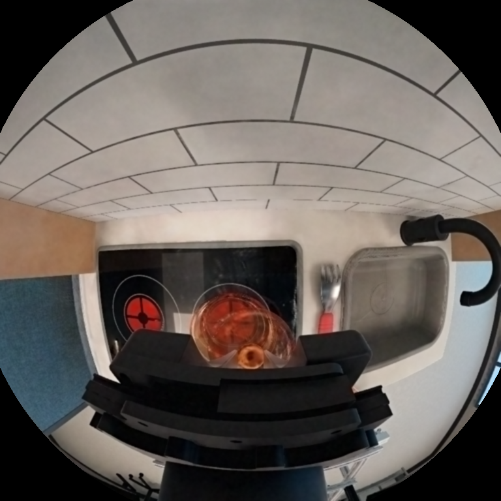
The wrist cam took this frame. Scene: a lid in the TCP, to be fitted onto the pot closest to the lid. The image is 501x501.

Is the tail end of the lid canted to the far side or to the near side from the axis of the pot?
near side
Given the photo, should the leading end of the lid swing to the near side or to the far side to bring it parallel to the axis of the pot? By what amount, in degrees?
near side, 11 degrees
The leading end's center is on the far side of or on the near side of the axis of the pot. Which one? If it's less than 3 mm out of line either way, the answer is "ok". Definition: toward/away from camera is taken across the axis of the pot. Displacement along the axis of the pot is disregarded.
far side
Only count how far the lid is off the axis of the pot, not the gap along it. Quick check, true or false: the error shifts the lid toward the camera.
False
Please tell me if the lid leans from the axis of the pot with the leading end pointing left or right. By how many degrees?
right, 2 degrees
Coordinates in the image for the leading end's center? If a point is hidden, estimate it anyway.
[251, 349]
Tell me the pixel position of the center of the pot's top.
[232, 335]
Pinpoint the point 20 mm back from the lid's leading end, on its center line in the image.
[250, 355]
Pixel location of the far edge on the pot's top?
[229, 369]
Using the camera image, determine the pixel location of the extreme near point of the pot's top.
[236, 295]
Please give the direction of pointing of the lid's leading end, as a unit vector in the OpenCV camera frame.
[0.02, 0.24, 0.97]
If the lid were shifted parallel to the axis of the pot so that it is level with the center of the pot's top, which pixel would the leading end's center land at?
[251, 344]
